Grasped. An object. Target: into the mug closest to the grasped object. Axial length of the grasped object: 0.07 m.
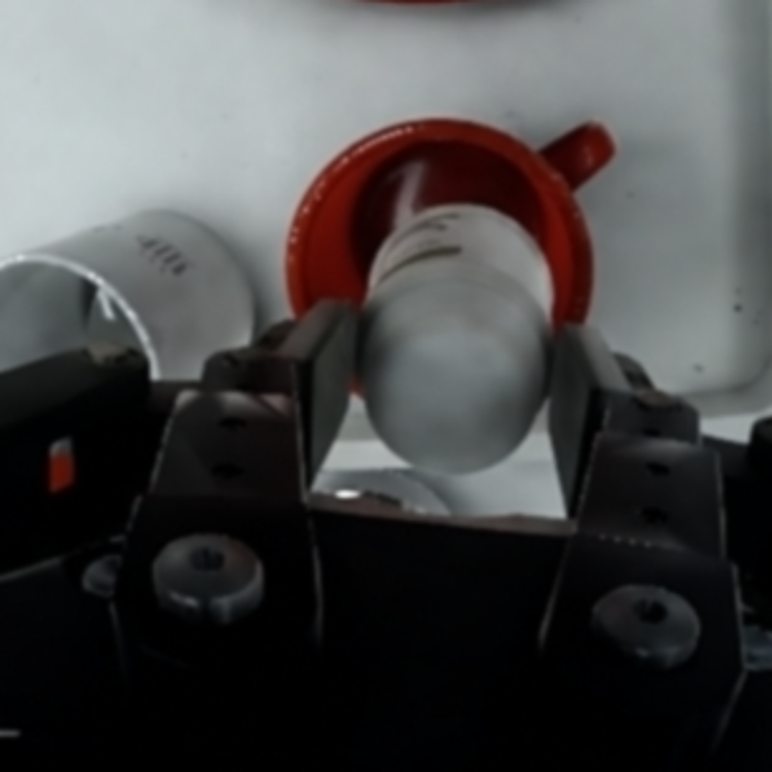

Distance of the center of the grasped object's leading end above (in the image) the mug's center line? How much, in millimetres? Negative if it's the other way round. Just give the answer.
2.7

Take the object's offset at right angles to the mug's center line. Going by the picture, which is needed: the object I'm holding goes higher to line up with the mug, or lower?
lower

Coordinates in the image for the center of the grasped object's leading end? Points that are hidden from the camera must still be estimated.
(460, 293)

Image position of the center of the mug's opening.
(437, 277)

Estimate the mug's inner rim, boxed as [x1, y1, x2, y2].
[299, 137, 577, 410]

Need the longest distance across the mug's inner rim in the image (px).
281

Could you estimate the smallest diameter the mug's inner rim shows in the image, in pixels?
272

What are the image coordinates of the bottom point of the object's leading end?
(461, 379)

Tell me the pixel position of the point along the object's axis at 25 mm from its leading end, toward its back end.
(457, 323)

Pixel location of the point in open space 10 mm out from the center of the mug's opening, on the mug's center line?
(435, 285)

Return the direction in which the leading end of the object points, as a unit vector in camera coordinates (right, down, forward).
[0.00, -0.18, 0.98]

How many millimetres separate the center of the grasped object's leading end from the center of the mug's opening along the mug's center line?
Hard to tell when looking along the axis: probably 13 to 36 mm. A look from the side would help.

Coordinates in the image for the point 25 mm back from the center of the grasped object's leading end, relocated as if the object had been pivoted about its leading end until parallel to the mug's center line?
(458, 320)

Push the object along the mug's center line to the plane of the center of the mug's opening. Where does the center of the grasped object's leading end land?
(462, 268)
